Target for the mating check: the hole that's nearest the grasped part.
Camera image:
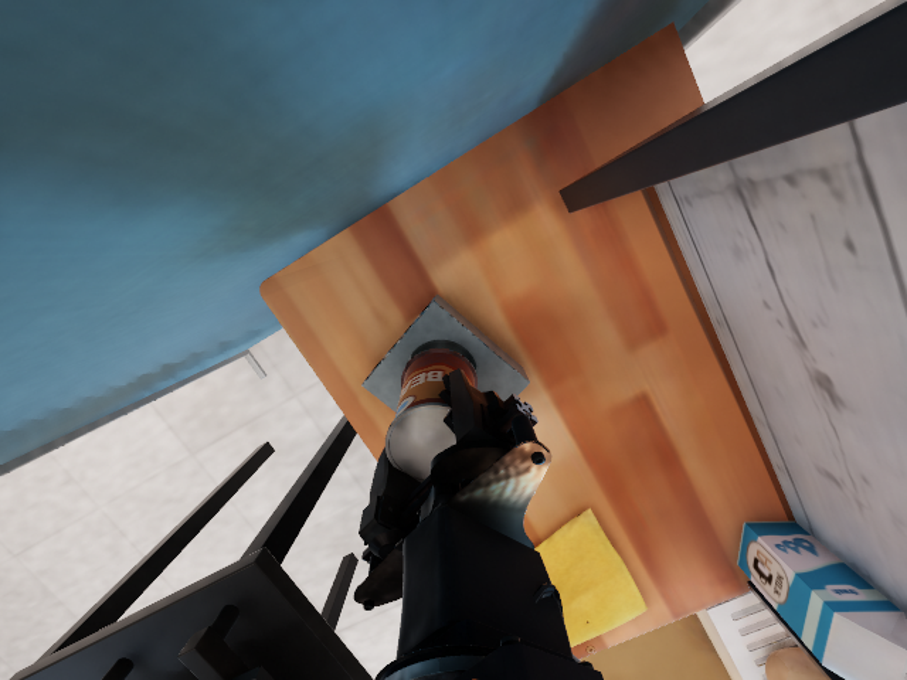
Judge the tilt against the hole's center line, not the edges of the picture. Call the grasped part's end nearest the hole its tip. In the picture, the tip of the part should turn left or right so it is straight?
right
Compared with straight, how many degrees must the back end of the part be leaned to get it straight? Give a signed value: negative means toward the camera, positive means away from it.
-9.3°
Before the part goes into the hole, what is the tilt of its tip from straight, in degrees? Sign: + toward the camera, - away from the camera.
+9.3°
